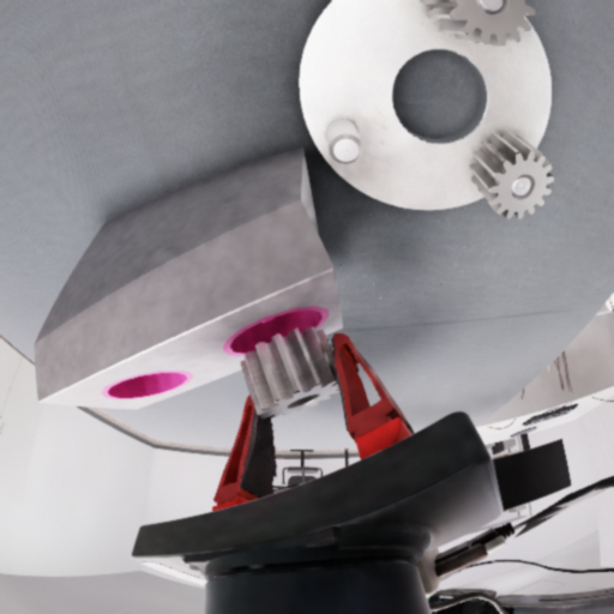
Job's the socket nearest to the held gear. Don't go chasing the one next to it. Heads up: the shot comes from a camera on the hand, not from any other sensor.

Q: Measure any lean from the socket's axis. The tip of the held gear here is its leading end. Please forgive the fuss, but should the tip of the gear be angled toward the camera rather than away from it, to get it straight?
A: Yes
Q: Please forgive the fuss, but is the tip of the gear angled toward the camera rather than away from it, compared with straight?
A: No
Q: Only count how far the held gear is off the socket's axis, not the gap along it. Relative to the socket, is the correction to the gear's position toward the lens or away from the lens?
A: Toward the lens
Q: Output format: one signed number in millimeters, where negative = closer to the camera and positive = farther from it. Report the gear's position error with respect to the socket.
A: 3
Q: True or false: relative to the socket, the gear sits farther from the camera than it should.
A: True
